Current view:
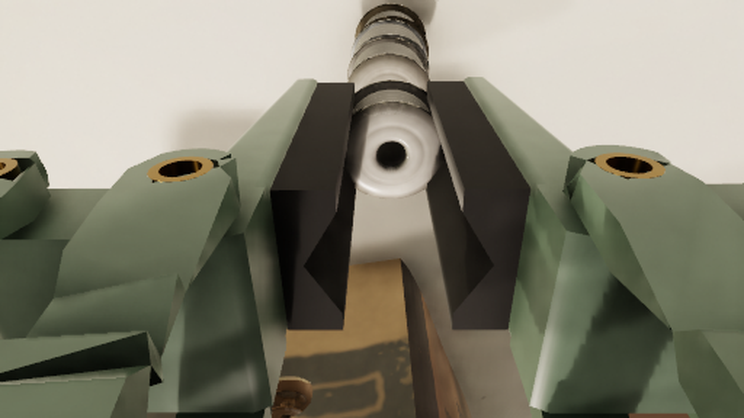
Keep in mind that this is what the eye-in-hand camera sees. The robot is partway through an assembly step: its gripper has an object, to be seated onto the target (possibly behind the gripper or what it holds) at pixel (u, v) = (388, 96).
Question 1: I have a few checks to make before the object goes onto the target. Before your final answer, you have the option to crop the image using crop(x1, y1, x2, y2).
crop(230, 0, 500, 270)
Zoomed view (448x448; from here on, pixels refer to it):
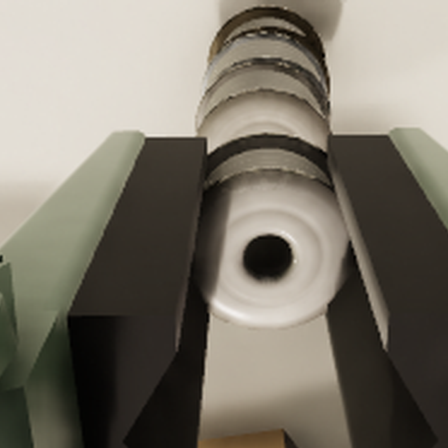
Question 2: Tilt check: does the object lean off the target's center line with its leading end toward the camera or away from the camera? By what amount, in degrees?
4.3° away
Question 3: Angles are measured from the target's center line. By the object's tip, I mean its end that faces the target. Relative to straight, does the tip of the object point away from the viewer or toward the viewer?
away
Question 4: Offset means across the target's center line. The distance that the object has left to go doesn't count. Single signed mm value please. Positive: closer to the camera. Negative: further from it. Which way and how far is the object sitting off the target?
4
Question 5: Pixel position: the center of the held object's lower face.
(266, 211)
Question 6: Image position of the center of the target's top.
(263, 160)
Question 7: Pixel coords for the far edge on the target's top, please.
(266, 222)
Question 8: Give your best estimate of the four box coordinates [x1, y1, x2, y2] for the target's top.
[192, 91, 335, 222]
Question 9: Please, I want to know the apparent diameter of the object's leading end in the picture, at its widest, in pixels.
170
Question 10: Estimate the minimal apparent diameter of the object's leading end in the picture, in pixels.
152
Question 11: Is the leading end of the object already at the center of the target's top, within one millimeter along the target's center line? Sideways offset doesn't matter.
no
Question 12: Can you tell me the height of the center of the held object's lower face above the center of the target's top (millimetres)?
22
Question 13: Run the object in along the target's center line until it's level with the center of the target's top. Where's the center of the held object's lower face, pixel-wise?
(263, 135)
